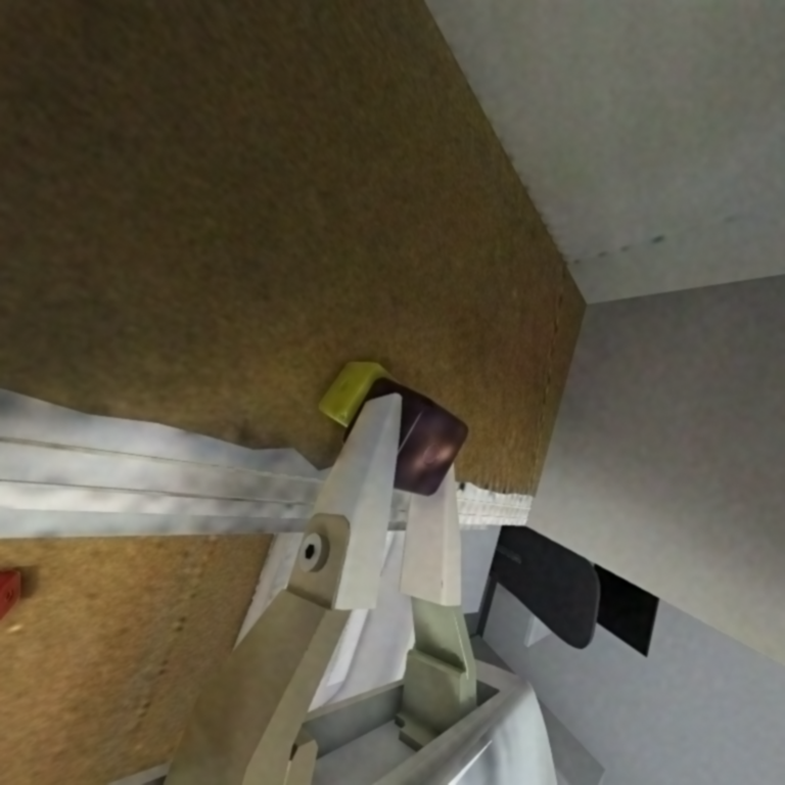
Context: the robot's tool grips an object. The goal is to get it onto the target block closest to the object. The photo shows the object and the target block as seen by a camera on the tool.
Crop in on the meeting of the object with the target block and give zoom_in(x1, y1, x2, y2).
zoom_in(310, 330, 480, 500)
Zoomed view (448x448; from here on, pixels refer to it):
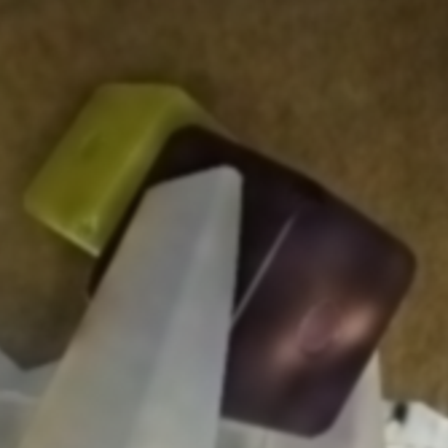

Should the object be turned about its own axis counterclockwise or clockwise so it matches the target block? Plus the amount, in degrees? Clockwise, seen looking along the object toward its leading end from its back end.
9° clockwise

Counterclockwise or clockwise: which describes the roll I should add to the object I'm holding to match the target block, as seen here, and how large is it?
Clockwise, 9°.

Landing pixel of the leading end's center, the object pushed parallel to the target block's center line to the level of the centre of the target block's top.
[173, 227]

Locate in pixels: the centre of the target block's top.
[190, 202]

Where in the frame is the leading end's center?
[192, 234]

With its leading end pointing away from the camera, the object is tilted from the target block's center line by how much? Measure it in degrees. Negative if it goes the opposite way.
-5

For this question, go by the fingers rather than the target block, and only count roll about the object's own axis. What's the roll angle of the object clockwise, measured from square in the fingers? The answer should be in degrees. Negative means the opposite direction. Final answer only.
-8

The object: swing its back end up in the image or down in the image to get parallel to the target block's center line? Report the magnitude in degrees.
11° up

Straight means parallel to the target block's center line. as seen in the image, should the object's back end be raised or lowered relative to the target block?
it should be raised.

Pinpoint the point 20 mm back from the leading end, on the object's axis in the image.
[256, 281]

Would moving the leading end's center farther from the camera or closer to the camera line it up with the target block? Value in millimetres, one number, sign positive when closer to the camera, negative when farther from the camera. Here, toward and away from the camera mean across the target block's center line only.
-2

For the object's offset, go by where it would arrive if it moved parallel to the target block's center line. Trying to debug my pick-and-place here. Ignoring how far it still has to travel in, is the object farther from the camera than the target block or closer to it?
Closer

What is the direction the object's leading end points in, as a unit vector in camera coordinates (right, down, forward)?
[-0.56, -0.30, 0.77]

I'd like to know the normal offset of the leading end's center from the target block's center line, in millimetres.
6
